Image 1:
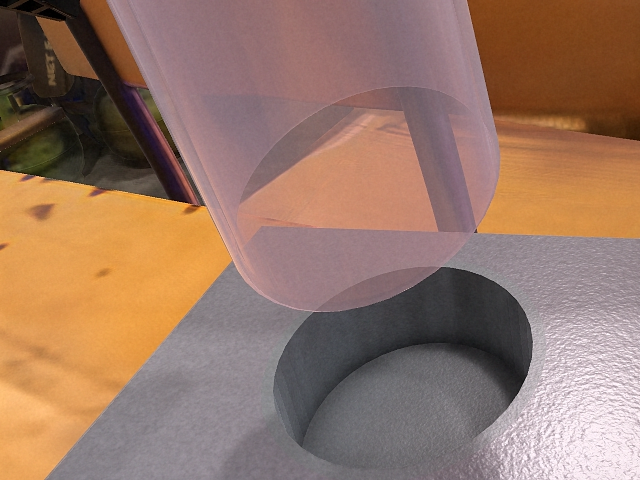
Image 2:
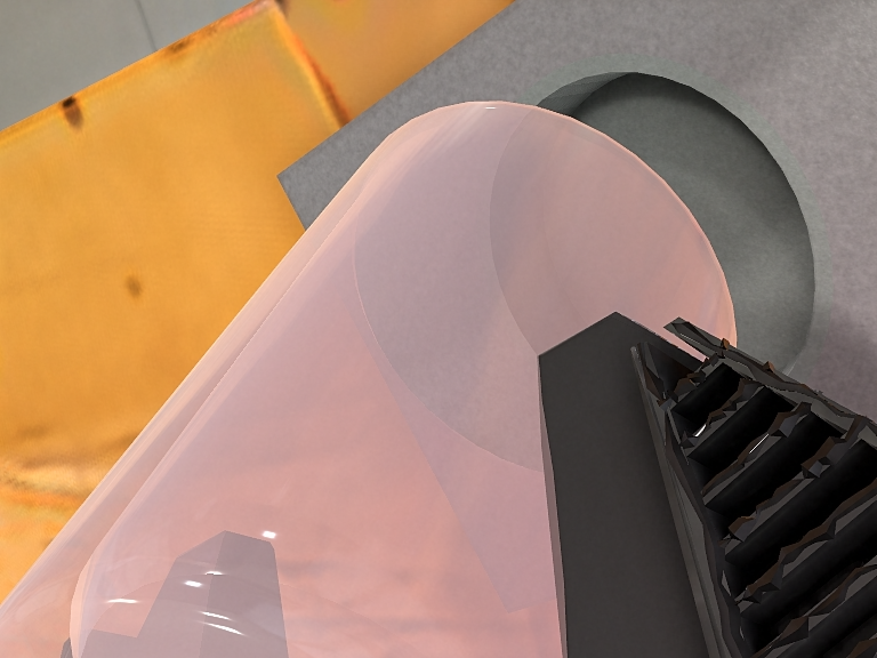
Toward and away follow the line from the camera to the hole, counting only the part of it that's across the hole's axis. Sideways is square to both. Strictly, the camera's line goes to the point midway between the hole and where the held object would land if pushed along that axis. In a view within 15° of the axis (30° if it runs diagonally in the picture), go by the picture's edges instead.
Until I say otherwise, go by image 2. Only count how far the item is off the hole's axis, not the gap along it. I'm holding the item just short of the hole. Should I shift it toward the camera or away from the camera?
I should shift it toward the camera.
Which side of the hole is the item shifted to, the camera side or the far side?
The far side, 2.0 mm.
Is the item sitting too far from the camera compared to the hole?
Yes
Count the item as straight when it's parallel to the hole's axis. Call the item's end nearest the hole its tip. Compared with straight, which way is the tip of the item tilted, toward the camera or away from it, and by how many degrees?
Away from the camera, 2.0°
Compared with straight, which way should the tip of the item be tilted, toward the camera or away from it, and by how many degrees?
Toward the camera, 2.0°
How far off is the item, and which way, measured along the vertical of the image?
2.3 mm toward the top
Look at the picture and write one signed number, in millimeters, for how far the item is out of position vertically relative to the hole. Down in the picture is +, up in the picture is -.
-2.3 mm
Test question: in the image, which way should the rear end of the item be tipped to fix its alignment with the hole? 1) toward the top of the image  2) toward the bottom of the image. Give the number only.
1
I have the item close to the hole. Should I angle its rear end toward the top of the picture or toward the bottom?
Top
